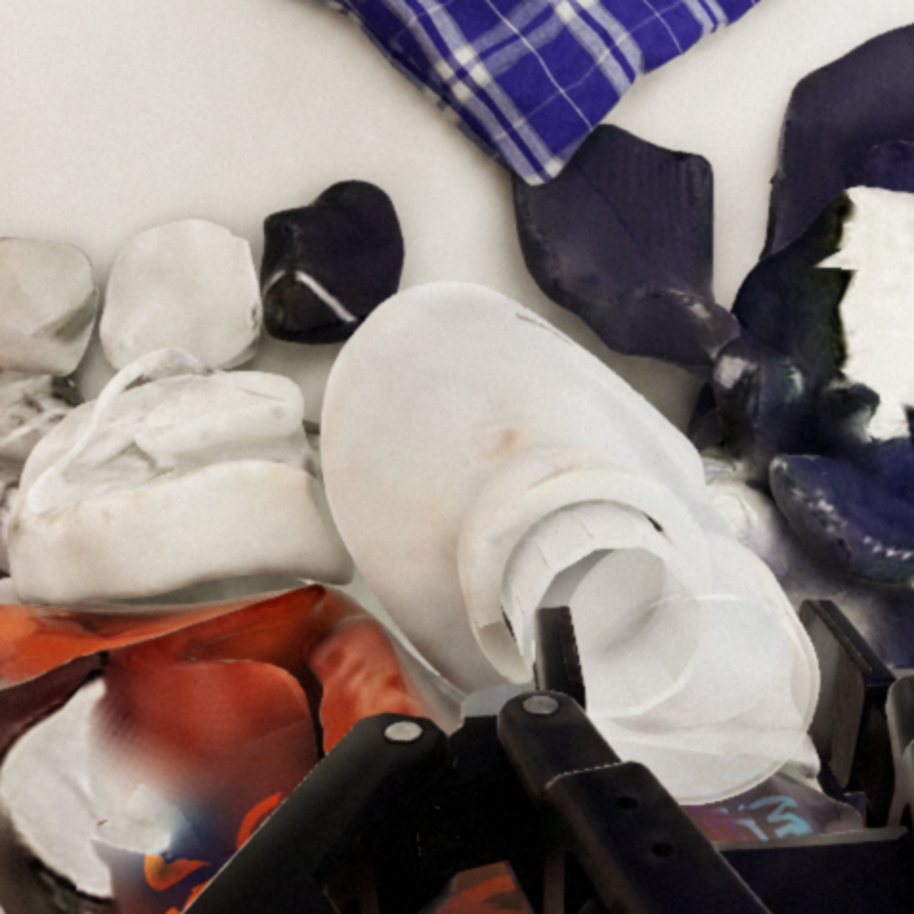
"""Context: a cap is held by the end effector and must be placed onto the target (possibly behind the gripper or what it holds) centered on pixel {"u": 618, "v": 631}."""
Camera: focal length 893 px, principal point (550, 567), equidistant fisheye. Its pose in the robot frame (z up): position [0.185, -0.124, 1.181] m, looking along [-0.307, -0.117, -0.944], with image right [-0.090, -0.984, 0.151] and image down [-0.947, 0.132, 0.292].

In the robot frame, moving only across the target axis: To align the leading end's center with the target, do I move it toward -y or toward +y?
+y
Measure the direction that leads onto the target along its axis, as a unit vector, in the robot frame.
[0.00, 0.00, -1.00]
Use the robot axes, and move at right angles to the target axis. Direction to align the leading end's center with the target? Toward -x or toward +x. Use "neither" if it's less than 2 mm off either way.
neither
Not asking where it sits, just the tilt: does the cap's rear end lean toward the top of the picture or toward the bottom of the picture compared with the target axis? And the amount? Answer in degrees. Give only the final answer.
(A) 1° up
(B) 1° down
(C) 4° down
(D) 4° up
C
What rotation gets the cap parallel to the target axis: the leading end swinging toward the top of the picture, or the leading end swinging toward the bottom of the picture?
Down
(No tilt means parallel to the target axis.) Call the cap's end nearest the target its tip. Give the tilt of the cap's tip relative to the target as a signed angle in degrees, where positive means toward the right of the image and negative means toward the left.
+6°
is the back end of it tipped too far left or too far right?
left
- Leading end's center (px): (676, 640)
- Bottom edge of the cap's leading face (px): (669, 739)
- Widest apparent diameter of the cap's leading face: 231 px
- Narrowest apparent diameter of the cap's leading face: 206 px
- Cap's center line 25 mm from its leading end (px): (701, 703)
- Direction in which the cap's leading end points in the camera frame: [-0.04, -0.36, 0.93]
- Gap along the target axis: 8.2 mm
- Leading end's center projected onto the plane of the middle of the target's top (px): (665, 625)
